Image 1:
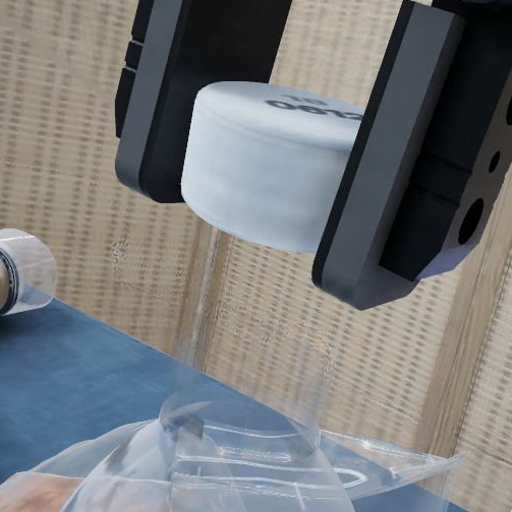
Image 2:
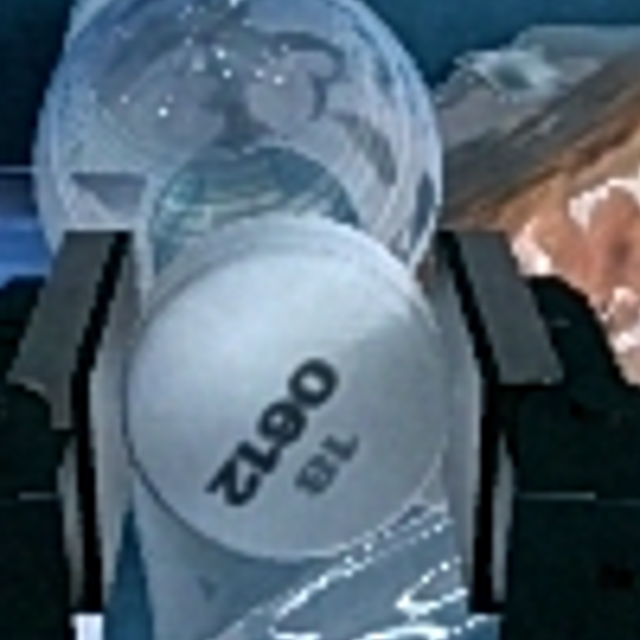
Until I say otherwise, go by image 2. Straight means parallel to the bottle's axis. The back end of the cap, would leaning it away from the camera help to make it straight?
Yes

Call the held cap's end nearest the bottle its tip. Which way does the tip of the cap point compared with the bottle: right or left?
Right
